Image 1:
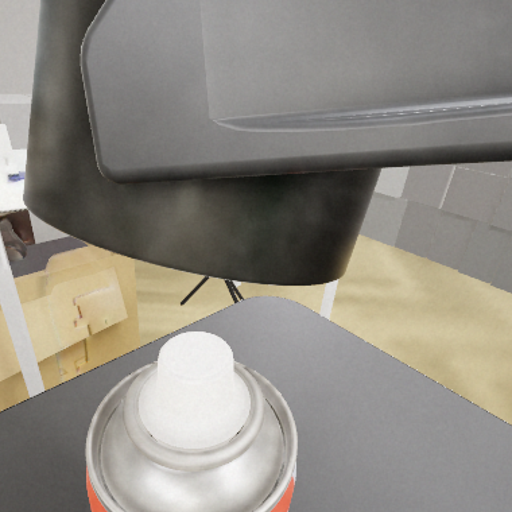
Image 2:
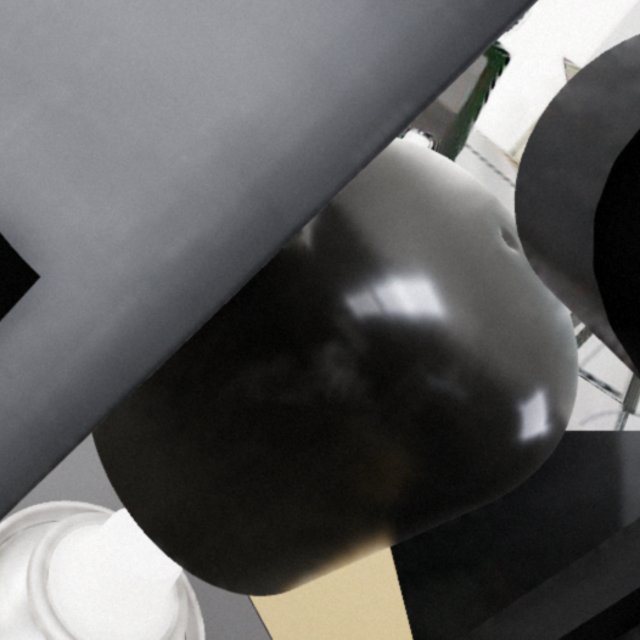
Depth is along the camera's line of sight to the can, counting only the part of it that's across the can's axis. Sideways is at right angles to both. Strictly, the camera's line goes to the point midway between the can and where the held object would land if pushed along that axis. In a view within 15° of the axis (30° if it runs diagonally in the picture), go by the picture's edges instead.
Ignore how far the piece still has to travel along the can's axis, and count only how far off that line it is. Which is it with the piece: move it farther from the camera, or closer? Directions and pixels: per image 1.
Move it farther from the camera, 1.3 mm.
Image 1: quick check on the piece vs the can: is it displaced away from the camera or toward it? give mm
toward the camera, 1.3 mm
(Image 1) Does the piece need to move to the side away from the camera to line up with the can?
Yes
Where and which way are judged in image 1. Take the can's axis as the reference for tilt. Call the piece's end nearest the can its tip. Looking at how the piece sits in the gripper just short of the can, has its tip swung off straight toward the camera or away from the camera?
Its tip has swung 10° toward the camera.
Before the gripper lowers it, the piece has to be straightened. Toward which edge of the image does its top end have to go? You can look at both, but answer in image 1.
Left
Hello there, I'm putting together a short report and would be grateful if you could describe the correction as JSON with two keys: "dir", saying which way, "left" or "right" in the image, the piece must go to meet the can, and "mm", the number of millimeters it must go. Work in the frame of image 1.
{"dir": "right", "mm": 0.8}
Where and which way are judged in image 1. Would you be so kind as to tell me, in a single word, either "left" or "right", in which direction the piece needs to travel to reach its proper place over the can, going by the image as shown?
right
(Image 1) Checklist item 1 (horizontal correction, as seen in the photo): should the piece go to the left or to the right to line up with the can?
Right
